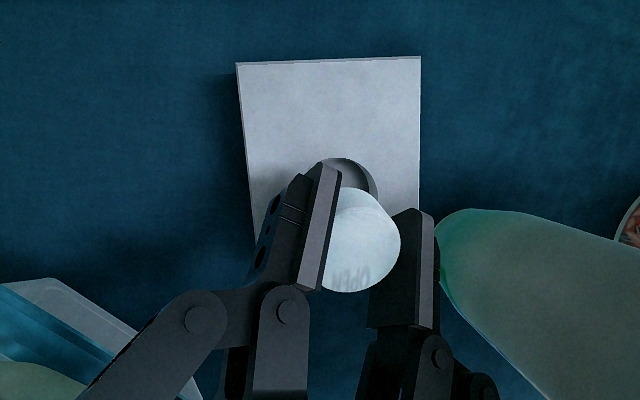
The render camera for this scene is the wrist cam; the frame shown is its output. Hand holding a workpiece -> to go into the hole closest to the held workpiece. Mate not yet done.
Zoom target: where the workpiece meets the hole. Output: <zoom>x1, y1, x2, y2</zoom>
<zoom>210, 110, 400, 300</zoom>
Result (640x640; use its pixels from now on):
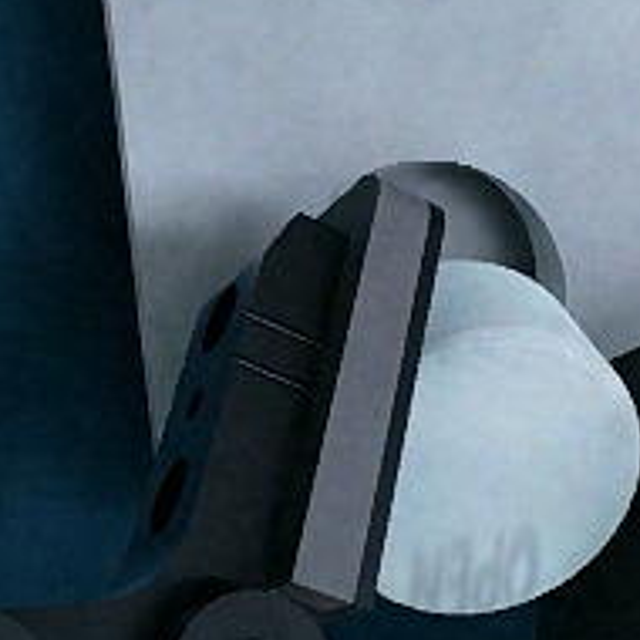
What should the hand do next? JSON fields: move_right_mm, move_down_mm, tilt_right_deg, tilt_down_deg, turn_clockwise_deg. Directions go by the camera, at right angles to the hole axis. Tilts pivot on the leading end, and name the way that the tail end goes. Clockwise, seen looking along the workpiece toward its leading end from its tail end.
{"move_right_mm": 0.9, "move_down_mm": -6.1, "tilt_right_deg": 0, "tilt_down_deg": -9, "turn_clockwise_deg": 0}
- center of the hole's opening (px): (422, 311)
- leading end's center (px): (443, 398)
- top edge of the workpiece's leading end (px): (452, 259)
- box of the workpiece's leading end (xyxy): [295, 260, 584, 525]
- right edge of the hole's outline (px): (566, 303)
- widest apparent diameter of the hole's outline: 302 px
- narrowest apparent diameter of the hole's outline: 282 px
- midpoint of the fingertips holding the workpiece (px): (504, 359)
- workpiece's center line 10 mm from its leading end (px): (470, 447)
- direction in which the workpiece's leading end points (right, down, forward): [-0.20, -0.39, 0.90]
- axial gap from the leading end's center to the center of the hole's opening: 12.2 mm
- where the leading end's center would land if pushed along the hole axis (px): (414, 364)
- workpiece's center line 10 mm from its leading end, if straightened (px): (470, 432)
